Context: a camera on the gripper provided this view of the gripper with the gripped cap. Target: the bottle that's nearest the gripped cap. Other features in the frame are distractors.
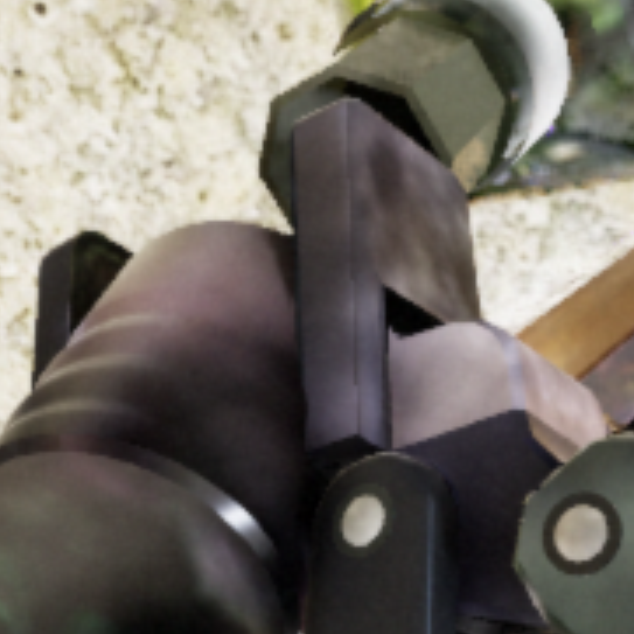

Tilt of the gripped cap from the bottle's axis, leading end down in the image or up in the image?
up
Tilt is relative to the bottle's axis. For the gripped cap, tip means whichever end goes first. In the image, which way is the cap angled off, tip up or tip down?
Tip up
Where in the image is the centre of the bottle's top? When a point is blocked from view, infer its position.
(352, 166)
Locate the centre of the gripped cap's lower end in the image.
(251, 352)
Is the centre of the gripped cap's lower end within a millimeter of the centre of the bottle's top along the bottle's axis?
no
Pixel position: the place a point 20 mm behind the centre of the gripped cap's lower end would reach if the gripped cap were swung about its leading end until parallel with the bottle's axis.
(160, 448)
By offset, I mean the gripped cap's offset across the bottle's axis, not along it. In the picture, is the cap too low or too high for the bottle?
It's too low in the picture.
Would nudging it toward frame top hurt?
No
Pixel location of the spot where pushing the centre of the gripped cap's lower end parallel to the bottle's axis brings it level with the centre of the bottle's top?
(361, 234)
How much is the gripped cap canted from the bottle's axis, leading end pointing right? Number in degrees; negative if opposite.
-4.7
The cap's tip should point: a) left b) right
b
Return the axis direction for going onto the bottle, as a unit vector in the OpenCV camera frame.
[0.35, -0.37, 0.86]
